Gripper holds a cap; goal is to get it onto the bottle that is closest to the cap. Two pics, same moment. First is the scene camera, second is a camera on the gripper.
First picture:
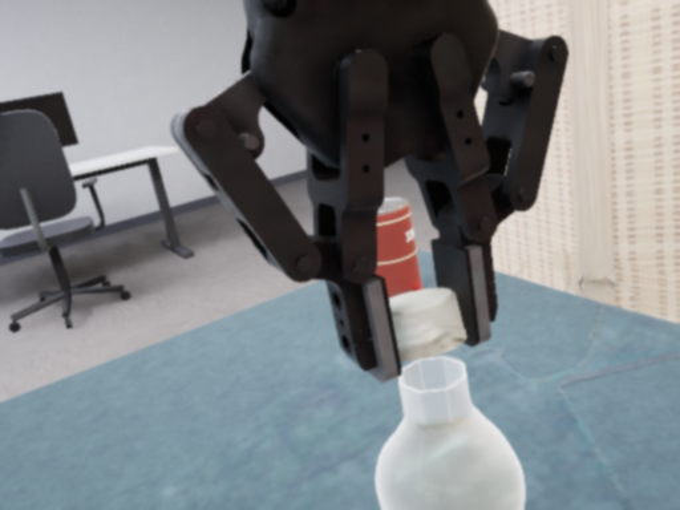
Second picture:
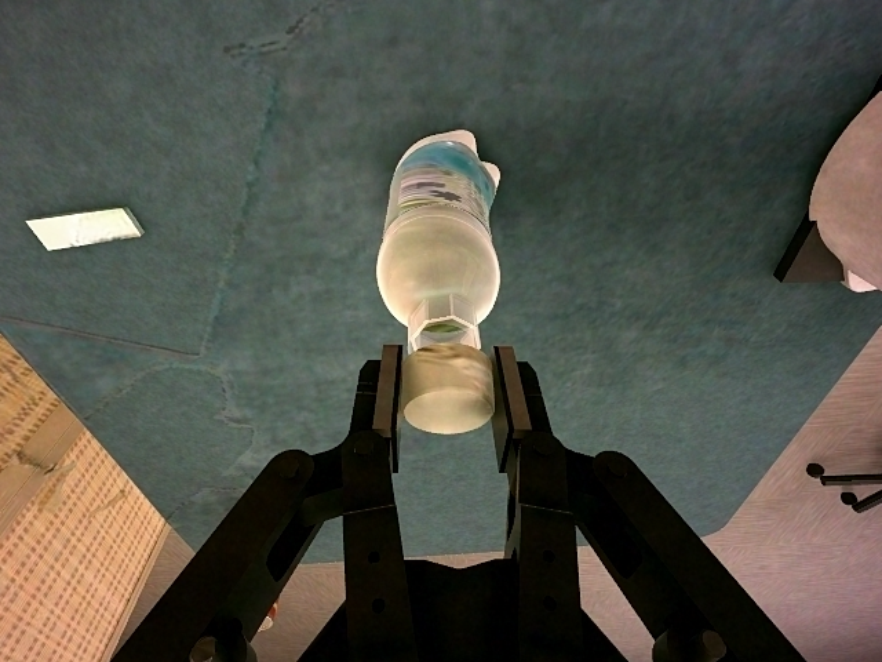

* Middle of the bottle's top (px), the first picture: (432, 374)
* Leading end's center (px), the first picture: (423, 344)
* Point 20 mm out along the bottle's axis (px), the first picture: (424, 324)
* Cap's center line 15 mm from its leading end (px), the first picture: (413, 305)
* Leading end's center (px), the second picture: (447, 370)
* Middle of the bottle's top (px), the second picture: (446, 343)
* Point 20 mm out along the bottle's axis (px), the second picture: (448, 383)
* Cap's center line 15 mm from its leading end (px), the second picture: (447, 408)
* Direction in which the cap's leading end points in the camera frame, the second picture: [-0.01, -0.77, 0.63]
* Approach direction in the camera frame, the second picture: [-0.03, -0.65, 0.76]
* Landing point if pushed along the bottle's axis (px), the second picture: (446, 349)
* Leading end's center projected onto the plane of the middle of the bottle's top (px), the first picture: (427, 371)
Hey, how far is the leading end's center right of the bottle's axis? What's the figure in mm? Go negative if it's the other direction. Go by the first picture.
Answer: -1.5
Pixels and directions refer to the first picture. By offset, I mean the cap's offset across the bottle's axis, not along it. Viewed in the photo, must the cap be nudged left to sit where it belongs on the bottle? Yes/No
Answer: No
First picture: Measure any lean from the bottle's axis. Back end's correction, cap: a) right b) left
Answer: a
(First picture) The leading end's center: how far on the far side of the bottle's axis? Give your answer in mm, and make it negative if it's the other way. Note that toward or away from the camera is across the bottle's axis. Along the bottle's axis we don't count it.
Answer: 2.5
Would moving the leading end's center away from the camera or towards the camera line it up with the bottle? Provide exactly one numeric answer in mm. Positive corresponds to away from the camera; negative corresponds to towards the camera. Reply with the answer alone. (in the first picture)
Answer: -2.5
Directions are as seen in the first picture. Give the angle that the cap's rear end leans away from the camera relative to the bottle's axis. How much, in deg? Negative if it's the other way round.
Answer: 10
